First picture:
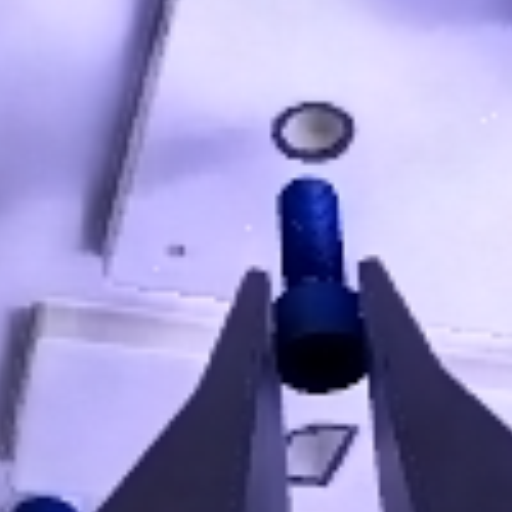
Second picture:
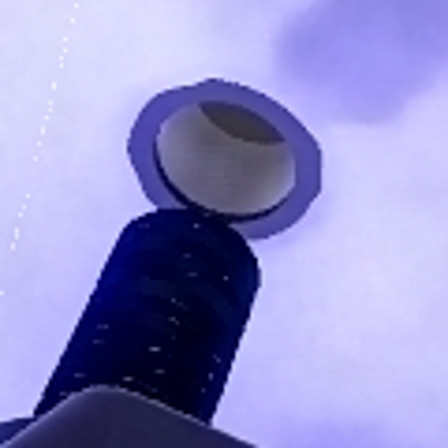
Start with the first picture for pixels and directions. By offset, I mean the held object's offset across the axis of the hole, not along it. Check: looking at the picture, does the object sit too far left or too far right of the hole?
Too far left
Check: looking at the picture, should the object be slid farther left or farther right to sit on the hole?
Farther right
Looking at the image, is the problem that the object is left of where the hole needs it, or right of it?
It's left of it.
